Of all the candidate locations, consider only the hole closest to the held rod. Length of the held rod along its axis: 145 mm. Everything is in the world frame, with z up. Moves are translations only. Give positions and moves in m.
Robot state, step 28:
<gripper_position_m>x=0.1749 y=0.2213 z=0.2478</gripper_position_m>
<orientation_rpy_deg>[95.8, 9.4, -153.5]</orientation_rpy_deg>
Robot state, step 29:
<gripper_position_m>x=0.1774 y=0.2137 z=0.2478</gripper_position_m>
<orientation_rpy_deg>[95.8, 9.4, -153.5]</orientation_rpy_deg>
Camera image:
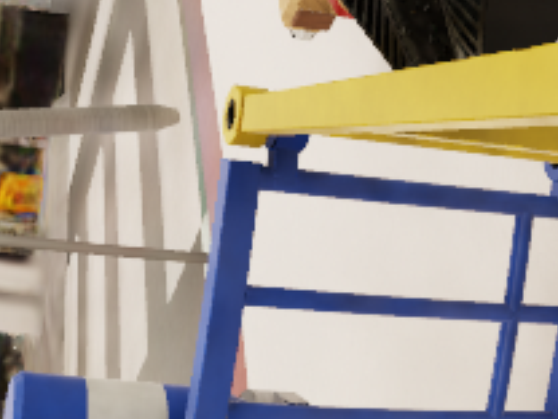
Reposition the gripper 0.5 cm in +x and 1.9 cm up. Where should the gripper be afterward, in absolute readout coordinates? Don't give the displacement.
x=0.1824 y=0.2137 z=0.2668
